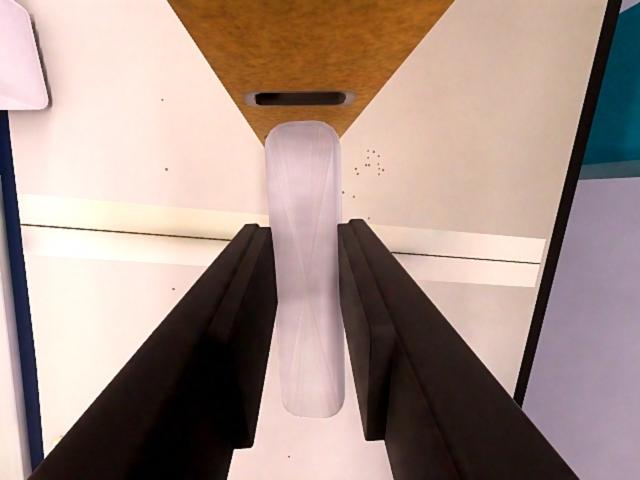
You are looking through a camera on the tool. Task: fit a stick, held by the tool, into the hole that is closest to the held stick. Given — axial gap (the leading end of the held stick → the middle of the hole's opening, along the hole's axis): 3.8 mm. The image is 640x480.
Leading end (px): (301, 121)
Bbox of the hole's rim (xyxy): [254, 92, 345, 105]
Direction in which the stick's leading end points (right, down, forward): [-0.03, -0.98, -0.17]
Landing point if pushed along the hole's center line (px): (300, 106)
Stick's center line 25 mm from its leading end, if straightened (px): (306, 216)

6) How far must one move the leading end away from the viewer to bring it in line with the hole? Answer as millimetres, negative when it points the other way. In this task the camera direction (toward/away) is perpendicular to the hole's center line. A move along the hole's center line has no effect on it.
-5

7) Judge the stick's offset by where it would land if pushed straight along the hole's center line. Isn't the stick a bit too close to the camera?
No

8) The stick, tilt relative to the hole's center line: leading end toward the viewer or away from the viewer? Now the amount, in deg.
0°

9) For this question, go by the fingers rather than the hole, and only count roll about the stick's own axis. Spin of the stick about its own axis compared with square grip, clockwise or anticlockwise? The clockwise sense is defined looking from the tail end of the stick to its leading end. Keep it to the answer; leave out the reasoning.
Anticlockwise

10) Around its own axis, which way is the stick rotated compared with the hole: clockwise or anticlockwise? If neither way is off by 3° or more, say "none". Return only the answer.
Anticlockwise

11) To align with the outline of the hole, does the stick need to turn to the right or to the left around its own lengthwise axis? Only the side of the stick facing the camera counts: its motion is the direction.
Right
